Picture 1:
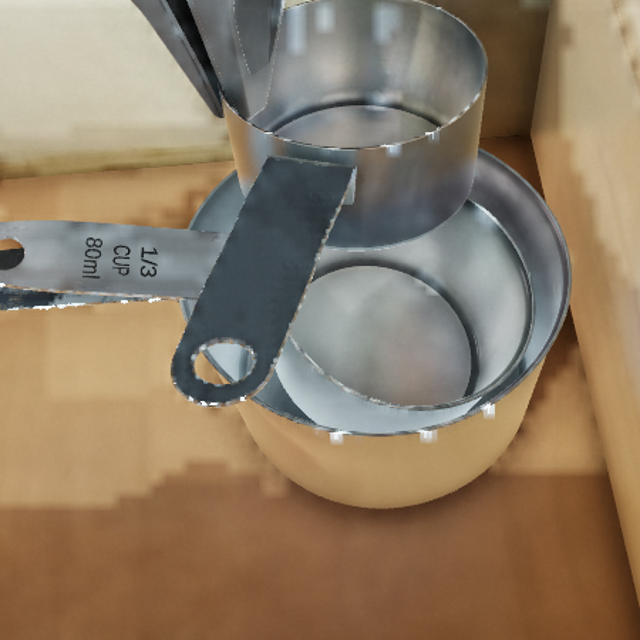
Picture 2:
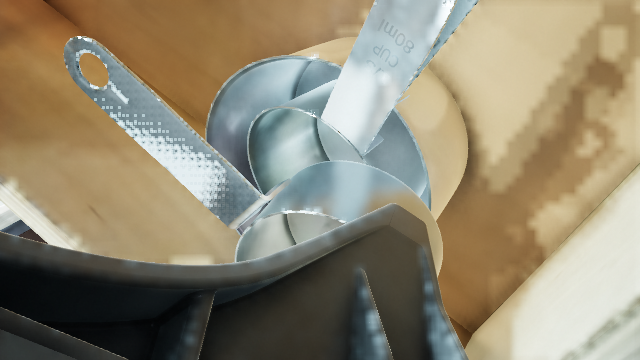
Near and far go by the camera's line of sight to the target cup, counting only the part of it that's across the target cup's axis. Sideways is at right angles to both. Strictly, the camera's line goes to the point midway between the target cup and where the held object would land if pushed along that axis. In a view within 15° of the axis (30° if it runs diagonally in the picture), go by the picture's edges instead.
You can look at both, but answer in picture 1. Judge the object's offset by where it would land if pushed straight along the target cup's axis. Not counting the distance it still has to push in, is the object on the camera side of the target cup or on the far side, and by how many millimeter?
On the far side, 21.5 mm.

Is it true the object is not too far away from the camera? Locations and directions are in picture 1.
No

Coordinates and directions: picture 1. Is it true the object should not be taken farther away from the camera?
Yes

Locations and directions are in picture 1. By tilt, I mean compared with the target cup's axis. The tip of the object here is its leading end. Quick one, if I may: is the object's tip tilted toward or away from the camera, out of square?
Toward

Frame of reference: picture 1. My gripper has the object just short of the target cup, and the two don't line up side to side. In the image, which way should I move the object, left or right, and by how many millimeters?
Right, 3.0 mm

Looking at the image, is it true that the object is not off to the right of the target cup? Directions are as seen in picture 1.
Yes
